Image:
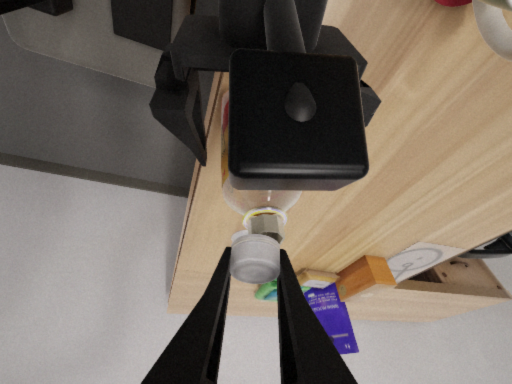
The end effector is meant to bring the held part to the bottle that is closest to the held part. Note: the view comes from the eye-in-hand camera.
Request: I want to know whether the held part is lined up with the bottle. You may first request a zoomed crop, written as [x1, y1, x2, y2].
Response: [190, 180, 310, 300]
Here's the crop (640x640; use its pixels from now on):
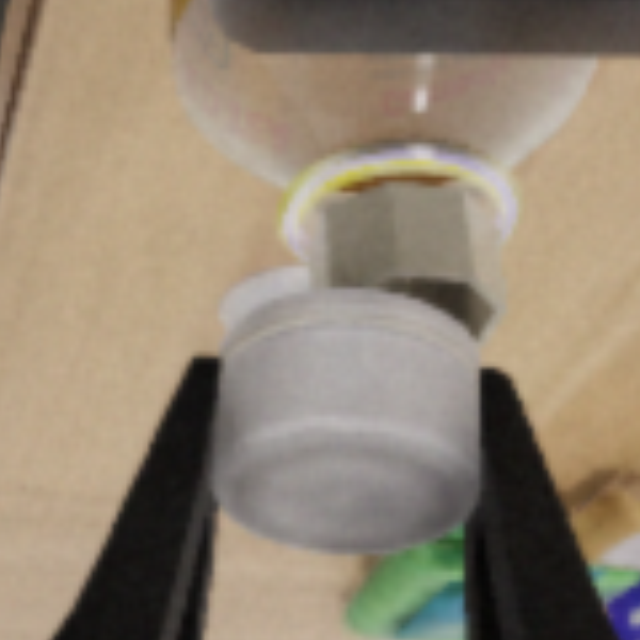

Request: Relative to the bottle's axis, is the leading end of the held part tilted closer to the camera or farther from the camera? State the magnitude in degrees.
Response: Farther, 5 degrees

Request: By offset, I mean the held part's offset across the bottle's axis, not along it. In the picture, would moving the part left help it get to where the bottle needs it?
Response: No

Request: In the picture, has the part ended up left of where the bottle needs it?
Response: Yes

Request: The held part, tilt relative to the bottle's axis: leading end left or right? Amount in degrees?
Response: Right, 4 degrees

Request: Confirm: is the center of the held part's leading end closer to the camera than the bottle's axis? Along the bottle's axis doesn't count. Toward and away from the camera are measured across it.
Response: Yes

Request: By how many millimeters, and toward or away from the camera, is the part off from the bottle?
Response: 5.4 mm toward the camera.
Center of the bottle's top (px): [409, 320]
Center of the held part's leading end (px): [349, 365]
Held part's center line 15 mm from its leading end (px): [345, 491]
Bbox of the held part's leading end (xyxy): [218, 287, 481, 432]
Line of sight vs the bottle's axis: 61 degrees
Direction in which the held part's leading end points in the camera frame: [0.03, -0.69, 0.72]
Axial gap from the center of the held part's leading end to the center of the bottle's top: 8.1 mm
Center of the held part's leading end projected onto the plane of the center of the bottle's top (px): [346, 302]
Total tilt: 6 degrees
